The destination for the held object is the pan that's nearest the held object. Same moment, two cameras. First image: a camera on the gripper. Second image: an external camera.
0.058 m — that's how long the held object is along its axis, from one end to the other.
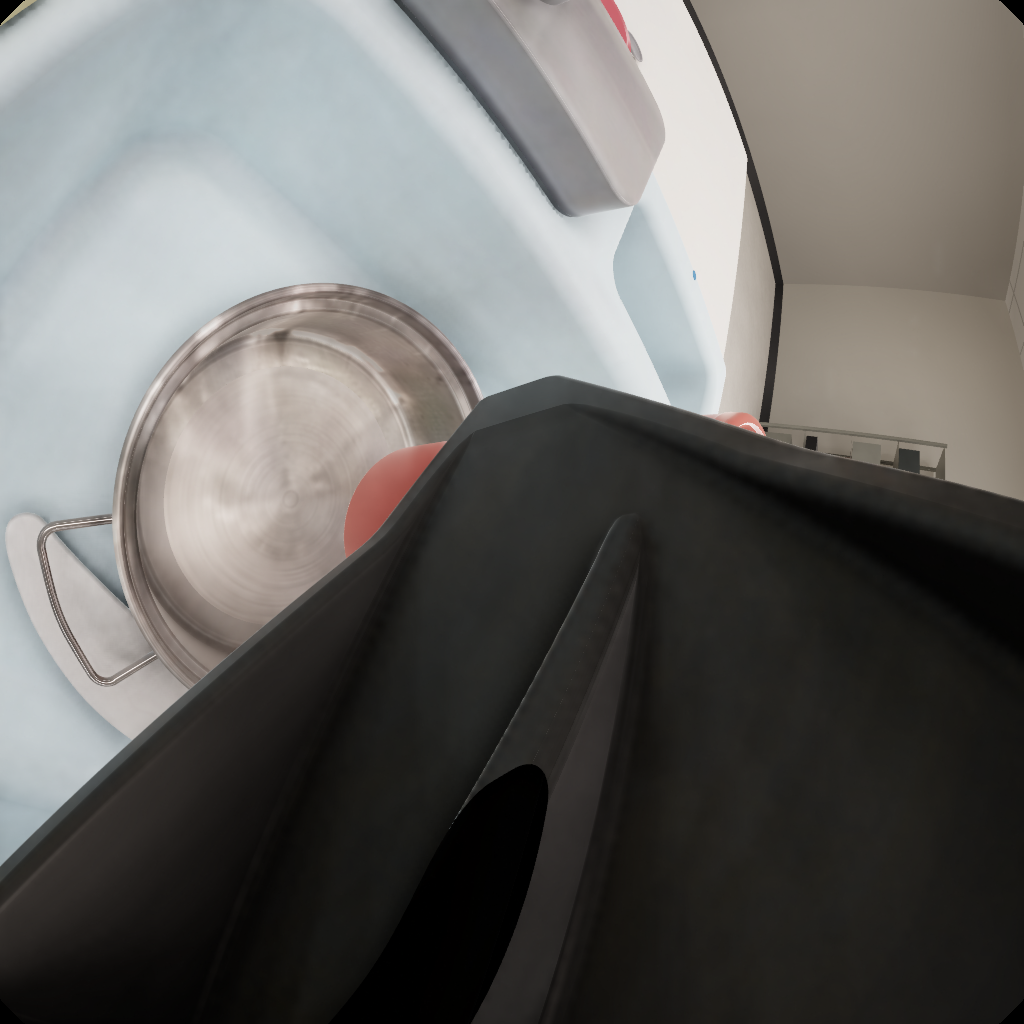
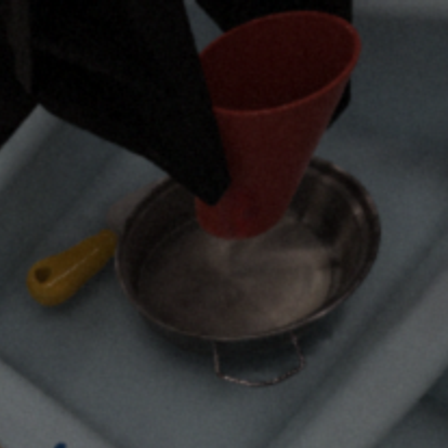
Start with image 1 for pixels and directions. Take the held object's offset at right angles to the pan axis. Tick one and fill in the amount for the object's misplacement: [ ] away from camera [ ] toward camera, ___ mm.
Away from camera, 1.4 mm
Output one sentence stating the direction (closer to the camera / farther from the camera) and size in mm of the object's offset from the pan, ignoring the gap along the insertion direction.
The object is 1.4 mm farther from the camera.
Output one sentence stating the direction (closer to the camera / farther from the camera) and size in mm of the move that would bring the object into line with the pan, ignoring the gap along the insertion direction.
Move it 1.4 mm closer to the camera.
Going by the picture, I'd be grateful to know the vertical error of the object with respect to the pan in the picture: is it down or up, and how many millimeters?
Up, 1.3 mm
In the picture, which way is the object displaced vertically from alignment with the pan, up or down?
Up
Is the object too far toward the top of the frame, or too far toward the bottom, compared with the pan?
Too far toward the top
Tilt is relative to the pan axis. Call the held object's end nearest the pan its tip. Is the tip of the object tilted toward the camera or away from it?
away
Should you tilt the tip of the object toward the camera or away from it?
toward
